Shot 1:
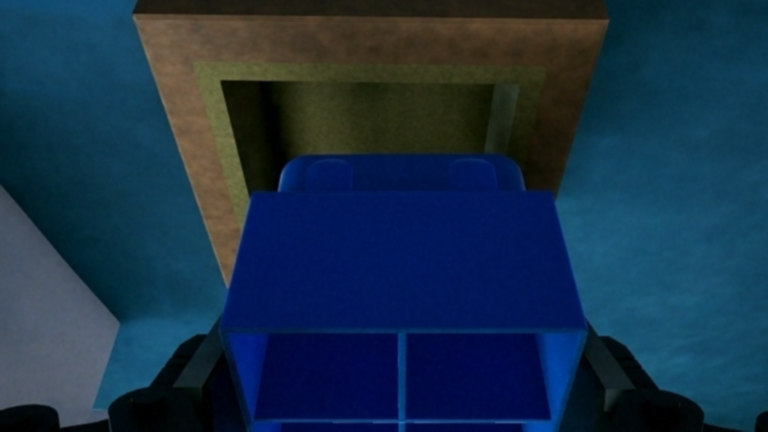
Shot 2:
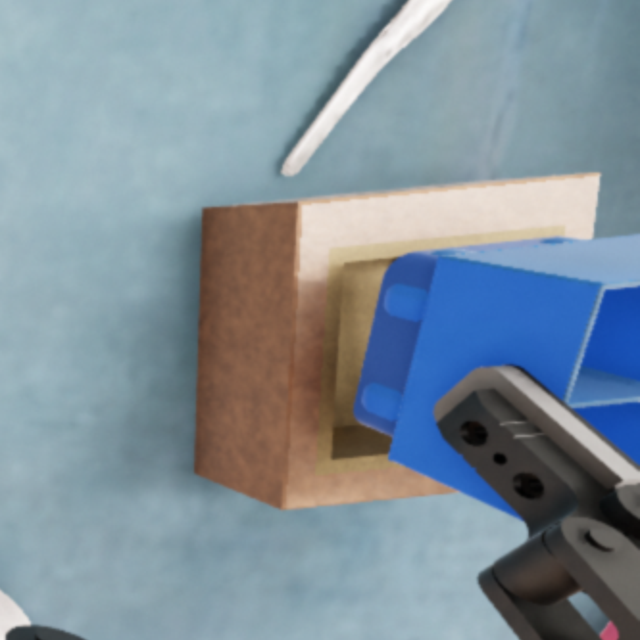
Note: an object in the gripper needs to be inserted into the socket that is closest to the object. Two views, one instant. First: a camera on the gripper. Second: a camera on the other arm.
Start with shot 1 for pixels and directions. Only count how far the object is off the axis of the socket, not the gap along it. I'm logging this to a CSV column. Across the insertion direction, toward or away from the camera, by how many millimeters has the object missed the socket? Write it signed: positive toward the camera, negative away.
-8.7
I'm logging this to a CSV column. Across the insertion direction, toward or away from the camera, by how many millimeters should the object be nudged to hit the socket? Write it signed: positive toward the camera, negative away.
8.7
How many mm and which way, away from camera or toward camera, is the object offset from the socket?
8.7 mm away from the camera.
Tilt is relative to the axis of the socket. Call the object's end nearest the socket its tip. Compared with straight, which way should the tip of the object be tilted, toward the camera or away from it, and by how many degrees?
Toward the camera, 9°
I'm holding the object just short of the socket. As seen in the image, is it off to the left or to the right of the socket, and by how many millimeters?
To the right, 8.1 mm
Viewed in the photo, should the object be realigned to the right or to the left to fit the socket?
Left
